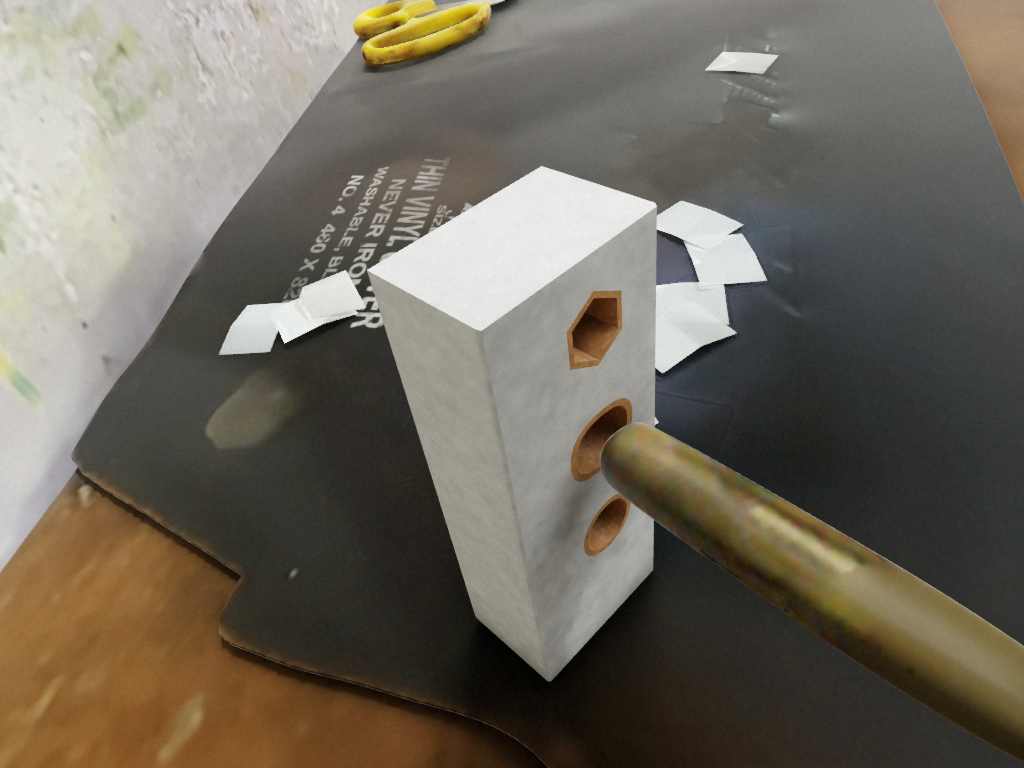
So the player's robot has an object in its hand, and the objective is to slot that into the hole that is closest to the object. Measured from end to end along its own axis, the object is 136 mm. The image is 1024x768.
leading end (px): [617, 447]
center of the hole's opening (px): [602, 440]
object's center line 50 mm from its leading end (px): [906, 632]
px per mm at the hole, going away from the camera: 2.6
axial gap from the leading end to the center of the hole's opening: 4.1 mm
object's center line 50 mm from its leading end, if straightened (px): [918, 624]
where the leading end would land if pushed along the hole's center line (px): [599, 436]

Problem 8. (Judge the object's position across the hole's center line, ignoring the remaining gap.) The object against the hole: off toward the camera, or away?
toward the camera

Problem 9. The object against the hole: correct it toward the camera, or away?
away

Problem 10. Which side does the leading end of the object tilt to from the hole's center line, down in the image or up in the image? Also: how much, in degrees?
up, 1.9°

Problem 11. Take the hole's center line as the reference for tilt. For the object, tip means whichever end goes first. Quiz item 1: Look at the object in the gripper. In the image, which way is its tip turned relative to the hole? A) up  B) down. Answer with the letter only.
A

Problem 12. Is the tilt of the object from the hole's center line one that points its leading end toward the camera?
no
